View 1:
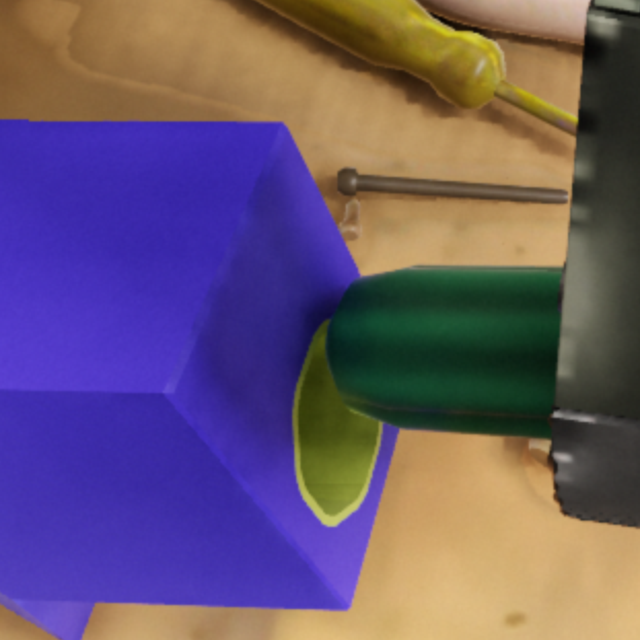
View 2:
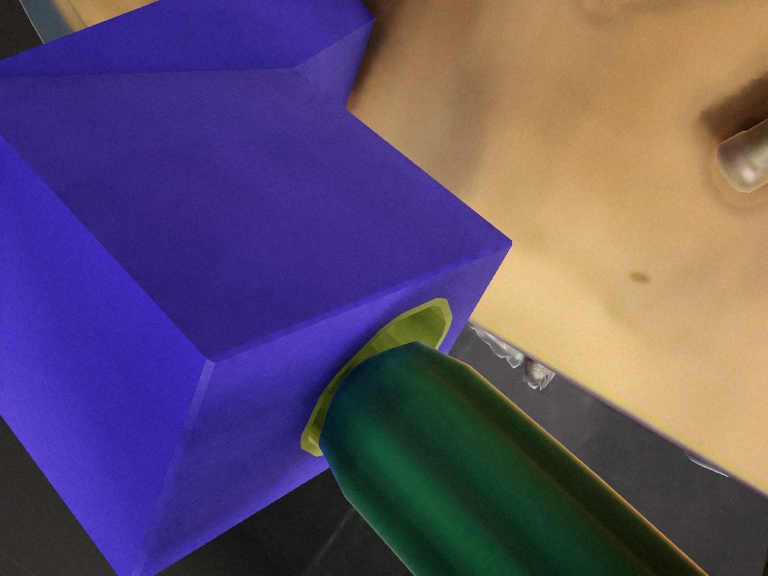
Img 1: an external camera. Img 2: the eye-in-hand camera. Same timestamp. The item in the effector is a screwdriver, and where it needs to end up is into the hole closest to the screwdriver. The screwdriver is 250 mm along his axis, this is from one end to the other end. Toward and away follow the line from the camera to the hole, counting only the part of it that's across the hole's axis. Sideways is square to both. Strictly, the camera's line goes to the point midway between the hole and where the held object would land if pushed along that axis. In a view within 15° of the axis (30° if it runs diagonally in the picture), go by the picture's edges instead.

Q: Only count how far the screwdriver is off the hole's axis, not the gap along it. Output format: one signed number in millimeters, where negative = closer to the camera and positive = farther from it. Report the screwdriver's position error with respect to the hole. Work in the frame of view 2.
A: -11.4
